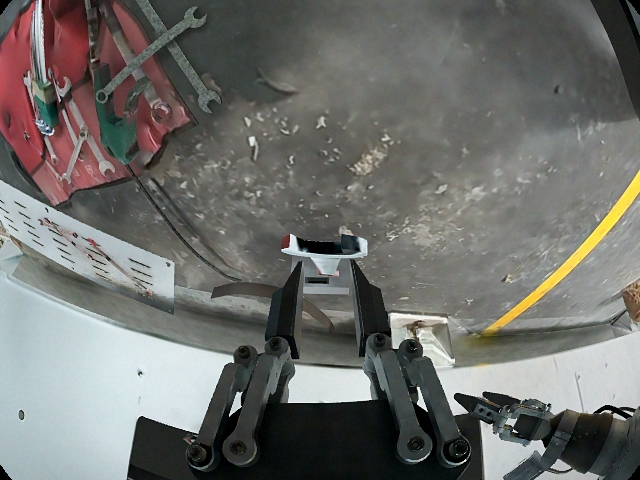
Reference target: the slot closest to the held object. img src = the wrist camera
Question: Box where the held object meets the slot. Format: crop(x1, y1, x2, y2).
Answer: crop(290, 210, 390, 310)
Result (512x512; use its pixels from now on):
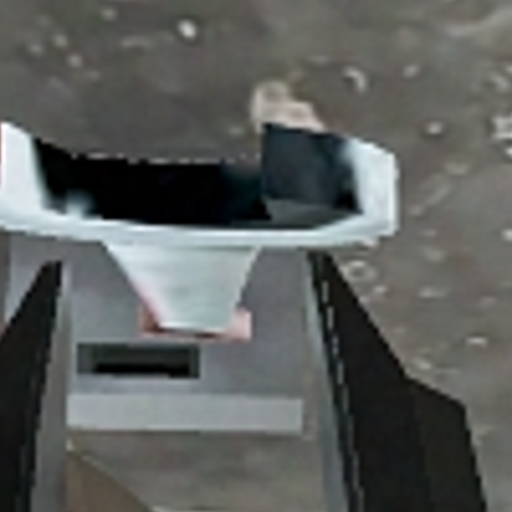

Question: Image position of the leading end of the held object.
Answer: [194, 325]

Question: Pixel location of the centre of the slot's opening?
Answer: [137, 360]

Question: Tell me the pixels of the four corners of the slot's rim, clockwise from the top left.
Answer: [86, 345], [191, 347], [189, 376], [84, 373]

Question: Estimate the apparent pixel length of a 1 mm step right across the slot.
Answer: 4.4

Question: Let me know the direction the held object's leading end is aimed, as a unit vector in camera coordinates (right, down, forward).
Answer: [0.04, 0.17, 0.98]

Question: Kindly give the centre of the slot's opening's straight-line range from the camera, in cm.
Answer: 31.5 cm

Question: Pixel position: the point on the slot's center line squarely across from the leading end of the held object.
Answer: [132, 347]

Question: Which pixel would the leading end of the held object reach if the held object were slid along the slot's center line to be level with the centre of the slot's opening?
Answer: [197, 340]

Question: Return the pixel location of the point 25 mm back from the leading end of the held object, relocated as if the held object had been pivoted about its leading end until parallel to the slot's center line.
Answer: [188, 293]

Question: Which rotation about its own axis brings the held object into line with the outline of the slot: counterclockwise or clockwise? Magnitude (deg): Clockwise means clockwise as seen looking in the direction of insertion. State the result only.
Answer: 1° counterclockwise

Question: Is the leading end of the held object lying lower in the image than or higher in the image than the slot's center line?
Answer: Higher

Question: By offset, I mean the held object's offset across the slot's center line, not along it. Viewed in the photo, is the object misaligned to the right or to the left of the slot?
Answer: Right

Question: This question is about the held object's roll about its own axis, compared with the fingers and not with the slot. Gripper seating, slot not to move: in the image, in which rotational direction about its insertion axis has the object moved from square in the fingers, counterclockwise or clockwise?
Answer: Clockwise

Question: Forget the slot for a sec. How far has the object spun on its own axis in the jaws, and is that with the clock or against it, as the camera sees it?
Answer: 5 degrees with the clock

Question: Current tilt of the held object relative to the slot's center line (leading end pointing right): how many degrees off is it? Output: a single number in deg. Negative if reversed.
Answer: -2

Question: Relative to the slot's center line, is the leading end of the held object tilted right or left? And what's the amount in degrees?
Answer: 2° left

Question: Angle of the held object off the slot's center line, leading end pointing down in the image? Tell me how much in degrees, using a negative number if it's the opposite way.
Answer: -13

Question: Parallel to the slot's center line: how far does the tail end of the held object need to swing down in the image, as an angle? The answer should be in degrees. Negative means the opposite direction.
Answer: -13
